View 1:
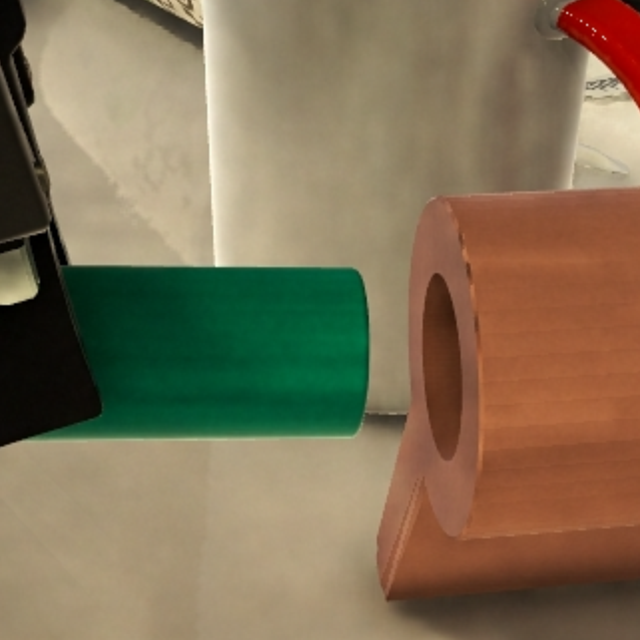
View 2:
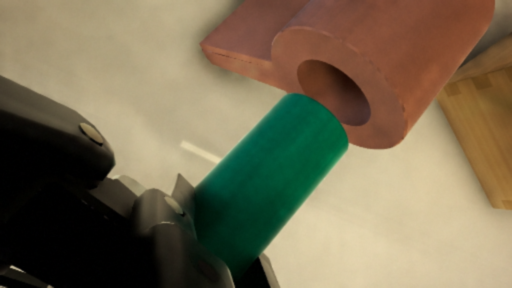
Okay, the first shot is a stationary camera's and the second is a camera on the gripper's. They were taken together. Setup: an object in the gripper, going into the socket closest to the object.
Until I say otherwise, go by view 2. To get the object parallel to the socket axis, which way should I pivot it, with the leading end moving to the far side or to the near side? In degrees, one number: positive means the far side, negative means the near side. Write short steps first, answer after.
If it were straight, the object would be seen about 66° from end-on
It's seen about 63° from end-on
Its rear end leans 66 - 63 = 3° to the near side, so its leading end points to the far side
Answer: -3
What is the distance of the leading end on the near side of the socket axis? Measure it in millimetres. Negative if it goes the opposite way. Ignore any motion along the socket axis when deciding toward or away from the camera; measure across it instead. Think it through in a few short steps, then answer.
View 2: leading end at (314, 124), socket at (332, 94)
View 1: leading end at (356, 352), socket at (441, 367)
Let g be the gap along the axis, d the offset away from view 2's camera, and s the offset to the right in view 2
s ≈ 2.2 mm
In view 2 it looks 11.3 mm out along the axis: 0.88 g + 0.48 d = 11.3
In view 1 it looks -3.3 mm across the axis (down is positive): 0.98 d + 0.22 s = -3.3
Solving: g = 14.9 mm, d = -3.9 mm
Answer: 3.9
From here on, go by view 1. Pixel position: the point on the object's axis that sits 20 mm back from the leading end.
(236, 352)
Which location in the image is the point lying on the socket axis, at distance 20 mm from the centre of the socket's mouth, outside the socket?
(324, 374)
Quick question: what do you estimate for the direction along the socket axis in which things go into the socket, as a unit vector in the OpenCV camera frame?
[0.97, -0.03, 0.26]
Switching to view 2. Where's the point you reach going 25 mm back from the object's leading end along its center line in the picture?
(267, 176)
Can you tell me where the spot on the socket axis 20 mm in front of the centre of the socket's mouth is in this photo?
(297, 133)
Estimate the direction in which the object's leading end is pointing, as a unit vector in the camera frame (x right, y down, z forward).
[0.65, -0.68, 0.33]
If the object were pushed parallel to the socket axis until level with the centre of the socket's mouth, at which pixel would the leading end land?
(340, 94)
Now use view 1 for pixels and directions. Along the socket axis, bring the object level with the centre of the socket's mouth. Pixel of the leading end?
(443, 347)
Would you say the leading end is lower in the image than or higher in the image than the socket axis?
higher
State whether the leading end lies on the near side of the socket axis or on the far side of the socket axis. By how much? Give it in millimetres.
2.9 mm to the near side
